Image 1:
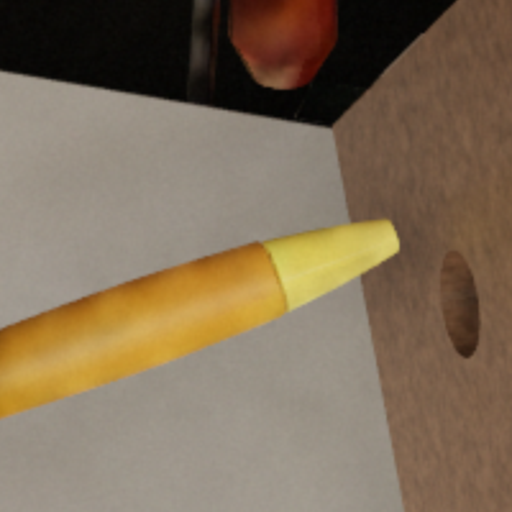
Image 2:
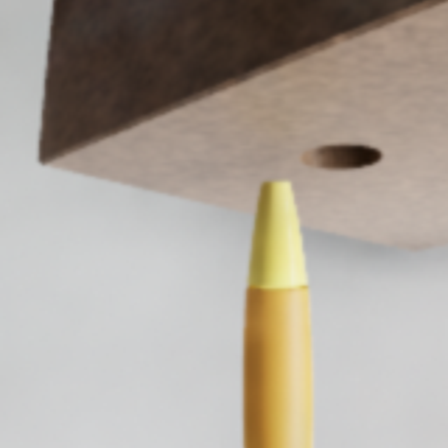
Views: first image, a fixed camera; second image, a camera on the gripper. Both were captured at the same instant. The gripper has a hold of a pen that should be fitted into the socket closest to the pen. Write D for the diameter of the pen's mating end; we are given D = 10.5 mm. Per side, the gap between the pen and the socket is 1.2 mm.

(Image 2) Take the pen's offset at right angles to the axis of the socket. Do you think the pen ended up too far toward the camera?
Yes
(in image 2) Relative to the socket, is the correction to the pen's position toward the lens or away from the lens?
Away from the lens
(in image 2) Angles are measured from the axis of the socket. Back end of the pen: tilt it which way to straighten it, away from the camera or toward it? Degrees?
Toward the camera, 14.1°
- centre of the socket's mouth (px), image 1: [459, 304]
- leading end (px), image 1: [393, 234]
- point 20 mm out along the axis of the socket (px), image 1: [298, 327]
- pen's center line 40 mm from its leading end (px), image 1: [77, 346]
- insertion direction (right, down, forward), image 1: [0.94, -0.15, 0.31]
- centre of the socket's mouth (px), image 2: [341, 157]
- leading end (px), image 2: [275, 181]
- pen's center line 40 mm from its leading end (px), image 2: [278, 444]
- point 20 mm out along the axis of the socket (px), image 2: [344, 285]
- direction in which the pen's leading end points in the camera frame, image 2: [-0.01, -1.00, 0.05]
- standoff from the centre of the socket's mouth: 5.0 mm
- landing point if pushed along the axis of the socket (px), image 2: [275, 149]
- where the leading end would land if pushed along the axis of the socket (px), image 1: [432, 229]
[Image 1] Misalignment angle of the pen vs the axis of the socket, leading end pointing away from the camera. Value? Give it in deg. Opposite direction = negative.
-7.9
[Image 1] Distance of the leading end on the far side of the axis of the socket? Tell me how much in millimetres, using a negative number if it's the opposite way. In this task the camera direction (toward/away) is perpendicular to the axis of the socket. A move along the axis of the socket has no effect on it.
5.9
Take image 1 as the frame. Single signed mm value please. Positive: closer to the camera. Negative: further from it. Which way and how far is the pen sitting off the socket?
-5.9
